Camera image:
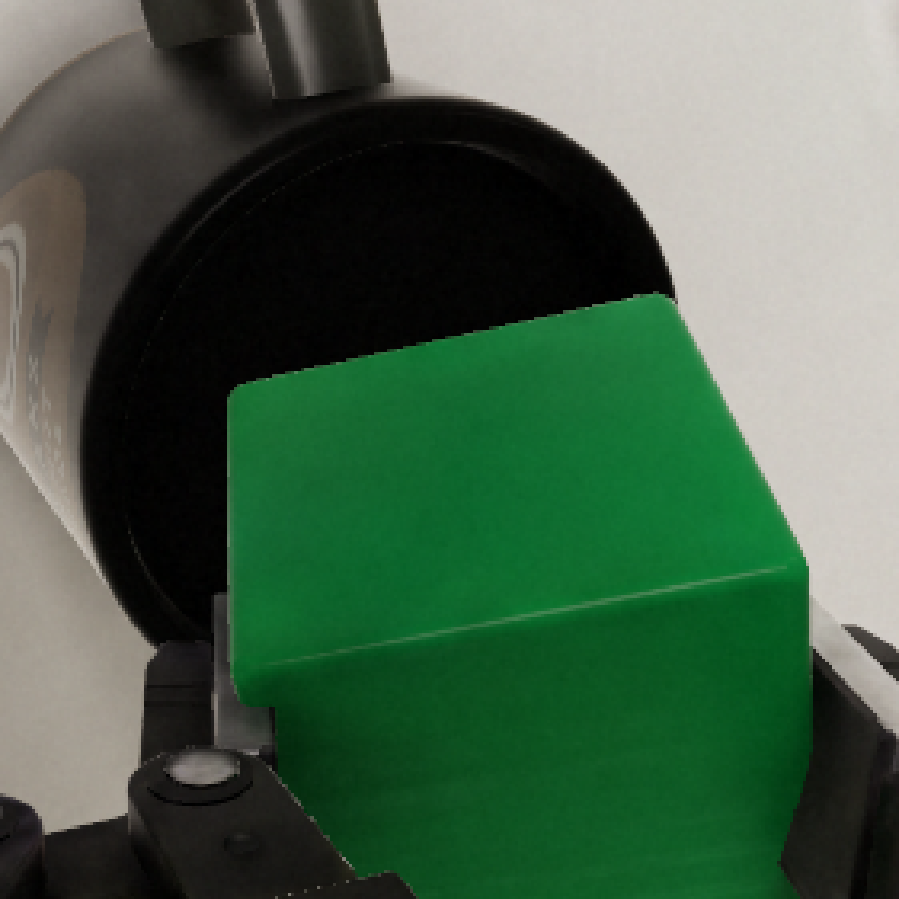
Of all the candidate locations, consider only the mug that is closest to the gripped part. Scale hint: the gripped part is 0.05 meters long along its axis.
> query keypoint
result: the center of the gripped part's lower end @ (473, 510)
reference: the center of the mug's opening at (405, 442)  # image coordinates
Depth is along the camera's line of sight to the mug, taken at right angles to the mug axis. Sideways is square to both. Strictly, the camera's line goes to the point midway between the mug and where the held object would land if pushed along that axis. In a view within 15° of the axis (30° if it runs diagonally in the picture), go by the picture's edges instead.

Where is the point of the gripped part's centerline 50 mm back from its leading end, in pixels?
(545, 817)

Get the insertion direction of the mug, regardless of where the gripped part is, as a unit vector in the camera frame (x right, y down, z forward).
[-0.30, -0.41, 0.86]

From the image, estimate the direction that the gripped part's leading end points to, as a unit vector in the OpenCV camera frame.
[0.02, -0.62, 0.79]

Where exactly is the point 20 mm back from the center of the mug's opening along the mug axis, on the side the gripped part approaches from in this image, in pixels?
(475, 497)

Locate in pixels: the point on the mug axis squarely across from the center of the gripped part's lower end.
(483, 502)

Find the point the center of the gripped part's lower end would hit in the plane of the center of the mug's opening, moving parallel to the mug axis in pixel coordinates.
(396, 449)

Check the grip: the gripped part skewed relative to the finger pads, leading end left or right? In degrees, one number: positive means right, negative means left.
-0.2

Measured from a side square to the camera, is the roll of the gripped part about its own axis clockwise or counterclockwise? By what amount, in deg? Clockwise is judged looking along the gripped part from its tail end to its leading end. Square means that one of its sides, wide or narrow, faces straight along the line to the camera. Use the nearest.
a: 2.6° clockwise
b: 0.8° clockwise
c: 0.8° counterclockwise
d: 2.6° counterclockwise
a

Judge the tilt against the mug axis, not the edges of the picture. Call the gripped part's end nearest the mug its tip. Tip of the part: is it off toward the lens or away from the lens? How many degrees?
Away from the lens, 5.9°

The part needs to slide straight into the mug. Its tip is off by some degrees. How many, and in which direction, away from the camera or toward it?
5.9 degrees, away from the camera.

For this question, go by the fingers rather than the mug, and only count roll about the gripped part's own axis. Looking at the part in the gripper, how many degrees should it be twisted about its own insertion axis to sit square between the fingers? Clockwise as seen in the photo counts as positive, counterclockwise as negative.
12.1°

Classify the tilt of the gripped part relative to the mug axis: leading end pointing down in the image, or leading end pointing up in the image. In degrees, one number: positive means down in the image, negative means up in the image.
-21.3

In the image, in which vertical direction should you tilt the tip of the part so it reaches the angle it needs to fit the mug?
Down

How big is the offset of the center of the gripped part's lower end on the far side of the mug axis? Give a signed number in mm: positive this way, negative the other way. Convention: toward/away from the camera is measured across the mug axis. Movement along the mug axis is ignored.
-0.4
